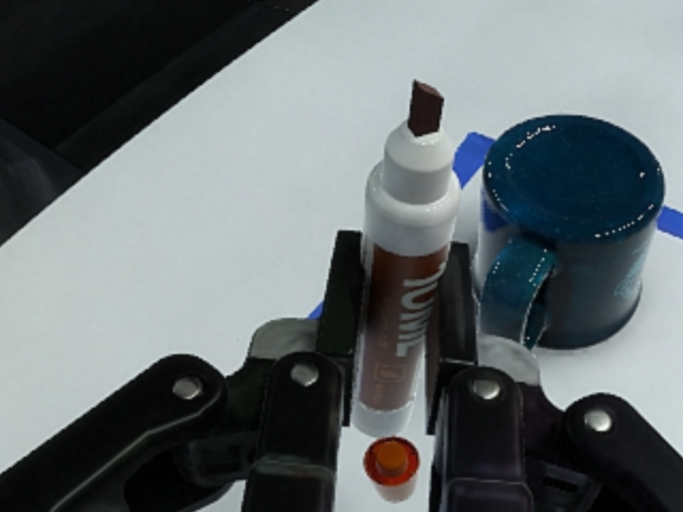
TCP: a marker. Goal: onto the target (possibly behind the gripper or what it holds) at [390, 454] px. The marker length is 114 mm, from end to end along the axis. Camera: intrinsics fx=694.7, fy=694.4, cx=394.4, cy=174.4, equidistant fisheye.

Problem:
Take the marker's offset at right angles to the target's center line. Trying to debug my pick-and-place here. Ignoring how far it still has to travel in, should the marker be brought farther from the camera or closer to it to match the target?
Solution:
Farther
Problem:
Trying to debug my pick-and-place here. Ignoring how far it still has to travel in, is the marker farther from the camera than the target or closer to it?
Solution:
Closer
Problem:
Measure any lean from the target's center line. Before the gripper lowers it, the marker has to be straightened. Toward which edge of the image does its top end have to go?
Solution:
Left
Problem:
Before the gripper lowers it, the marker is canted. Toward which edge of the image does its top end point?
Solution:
Right
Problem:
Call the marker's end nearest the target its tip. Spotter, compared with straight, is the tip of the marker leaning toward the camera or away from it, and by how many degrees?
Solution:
Away from the camera, 3°
